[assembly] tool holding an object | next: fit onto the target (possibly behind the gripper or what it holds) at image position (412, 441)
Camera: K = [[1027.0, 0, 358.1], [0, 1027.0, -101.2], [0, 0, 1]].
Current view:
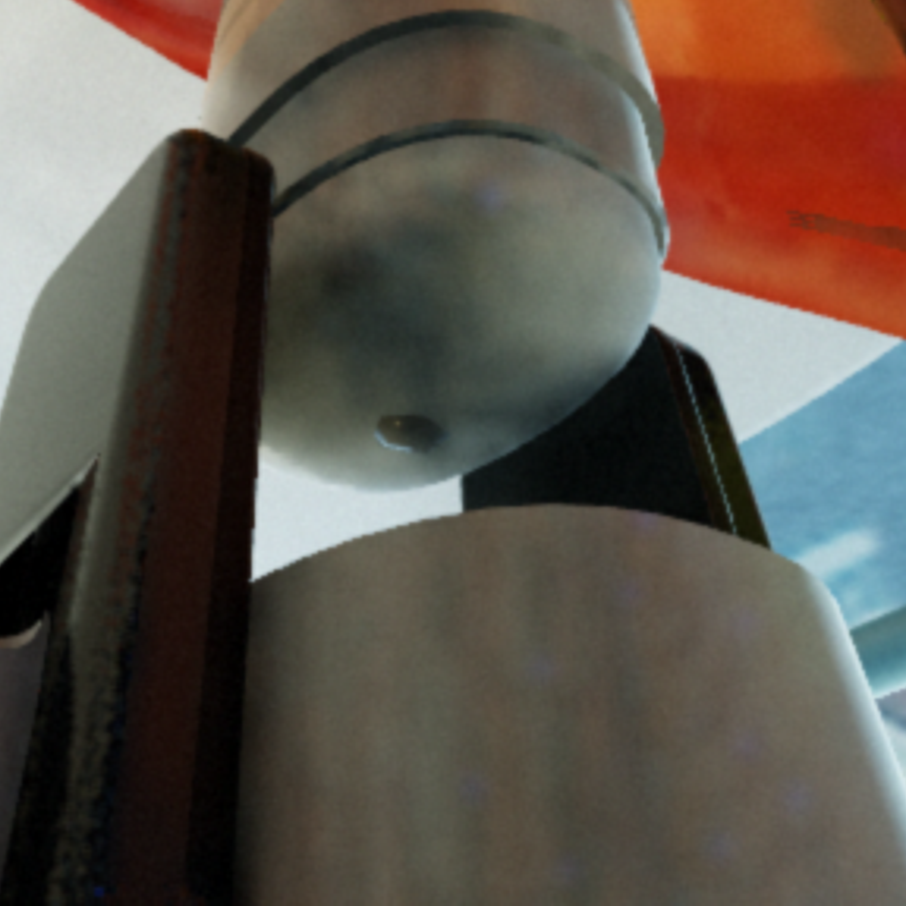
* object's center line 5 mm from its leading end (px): (425, 861)
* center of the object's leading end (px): (415, 727)
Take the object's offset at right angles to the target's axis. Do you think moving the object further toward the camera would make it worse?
Yes
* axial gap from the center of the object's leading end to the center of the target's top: 16.7 mm
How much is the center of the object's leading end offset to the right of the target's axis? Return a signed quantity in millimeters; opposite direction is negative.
-0.2
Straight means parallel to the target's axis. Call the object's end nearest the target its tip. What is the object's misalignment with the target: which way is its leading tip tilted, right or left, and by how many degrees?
Left, 4 degrees
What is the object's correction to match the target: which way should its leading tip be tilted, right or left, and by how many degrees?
Right, 4 degrees
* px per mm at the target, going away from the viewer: 7.7
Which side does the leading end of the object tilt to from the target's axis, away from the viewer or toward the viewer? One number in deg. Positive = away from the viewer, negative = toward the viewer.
2
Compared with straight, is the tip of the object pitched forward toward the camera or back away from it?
The tip is pitched back away from the camera.
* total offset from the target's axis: 5.3 mm
